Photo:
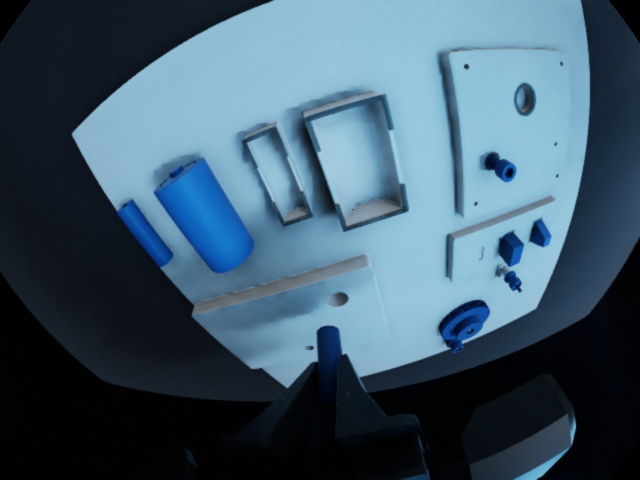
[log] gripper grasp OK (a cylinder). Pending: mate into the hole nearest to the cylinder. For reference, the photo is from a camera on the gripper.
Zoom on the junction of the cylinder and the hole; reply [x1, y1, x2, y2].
[220, 240, 410, 430]
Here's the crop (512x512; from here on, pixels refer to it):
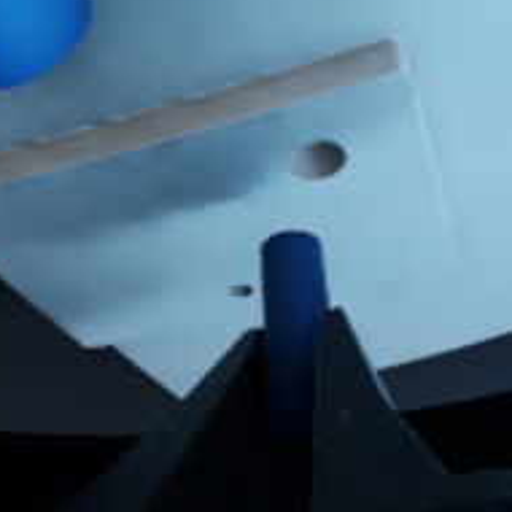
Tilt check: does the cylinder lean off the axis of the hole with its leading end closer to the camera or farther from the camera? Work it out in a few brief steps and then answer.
If it were straight, the cylinder would be seen about 57° from end-on
It's seen about 52° from end-on
Its back end leans 57 - 52 = 5° closer to the camera, so its leading end points farther from the camera
So: farther
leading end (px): [290, 248]
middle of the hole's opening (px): [316, 161]
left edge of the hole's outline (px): [285, 166]
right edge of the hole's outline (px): [346, 156]
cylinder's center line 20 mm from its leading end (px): [296, 313]
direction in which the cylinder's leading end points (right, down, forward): [-0.05, -0.53, 0.85]
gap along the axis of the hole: 26.3 mm
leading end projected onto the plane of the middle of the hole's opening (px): [281, 169]
